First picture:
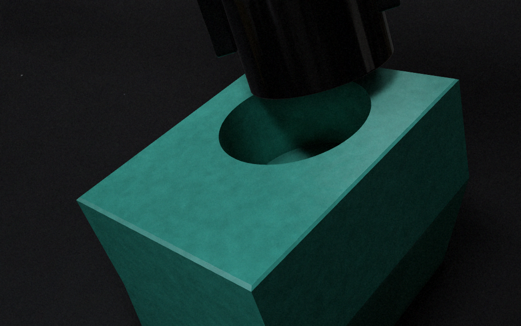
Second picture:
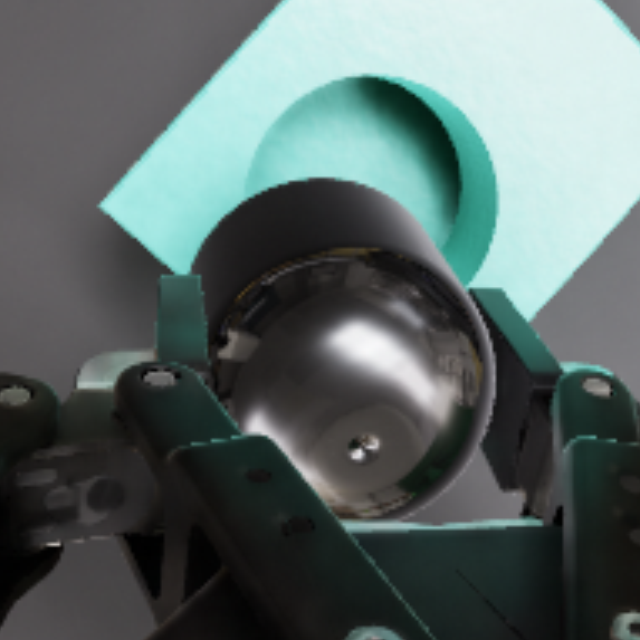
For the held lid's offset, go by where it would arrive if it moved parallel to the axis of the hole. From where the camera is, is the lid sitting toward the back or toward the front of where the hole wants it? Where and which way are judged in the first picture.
back

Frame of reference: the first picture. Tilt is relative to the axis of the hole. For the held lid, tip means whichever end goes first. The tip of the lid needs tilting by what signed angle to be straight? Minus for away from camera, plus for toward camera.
-10°

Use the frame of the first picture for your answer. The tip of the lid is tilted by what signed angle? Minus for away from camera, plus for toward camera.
+10°

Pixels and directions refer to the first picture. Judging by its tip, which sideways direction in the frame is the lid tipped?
Right

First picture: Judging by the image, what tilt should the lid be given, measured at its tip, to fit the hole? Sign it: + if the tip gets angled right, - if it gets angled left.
-2°

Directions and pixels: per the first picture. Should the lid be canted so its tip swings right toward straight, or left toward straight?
Left

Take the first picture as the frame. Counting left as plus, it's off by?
-14 mm

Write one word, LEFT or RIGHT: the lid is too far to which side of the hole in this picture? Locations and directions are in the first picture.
RIGHT

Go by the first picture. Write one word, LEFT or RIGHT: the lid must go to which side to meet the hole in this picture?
LEFT
